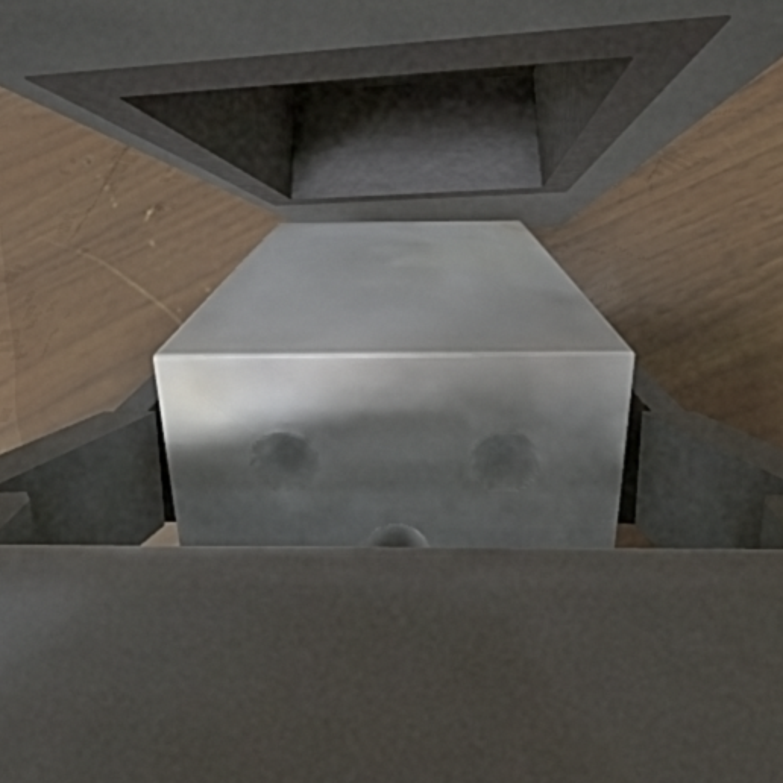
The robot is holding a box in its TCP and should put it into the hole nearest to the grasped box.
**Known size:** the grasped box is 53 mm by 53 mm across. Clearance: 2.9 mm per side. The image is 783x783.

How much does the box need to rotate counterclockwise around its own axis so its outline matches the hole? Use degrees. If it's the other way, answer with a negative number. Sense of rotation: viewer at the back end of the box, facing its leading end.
+6

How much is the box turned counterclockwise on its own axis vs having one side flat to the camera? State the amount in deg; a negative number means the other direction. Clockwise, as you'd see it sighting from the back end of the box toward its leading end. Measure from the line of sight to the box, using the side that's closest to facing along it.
+1

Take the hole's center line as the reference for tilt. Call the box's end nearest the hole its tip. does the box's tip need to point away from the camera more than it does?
yes

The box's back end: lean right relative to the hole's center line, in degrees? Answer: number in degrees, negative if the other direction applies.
0

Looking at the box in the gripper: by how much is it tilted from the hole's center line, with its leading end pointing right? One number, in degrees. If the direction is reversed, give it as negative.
0
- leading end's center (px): (397, 265)
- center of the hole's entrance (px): (395, 156)
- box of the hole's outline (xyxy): [117, 56, 634, 199]
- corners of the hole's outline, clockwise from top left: (117, 97), (634, 56), (543, 187), (291, 199)
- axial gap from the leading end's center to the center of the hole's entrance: 19 mm
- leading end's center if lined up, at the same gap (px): (397, 265)
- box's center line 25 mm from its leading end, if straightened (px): (400, 431)
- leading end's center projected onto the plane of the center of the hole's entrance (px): (395, 156)
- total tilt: 25°
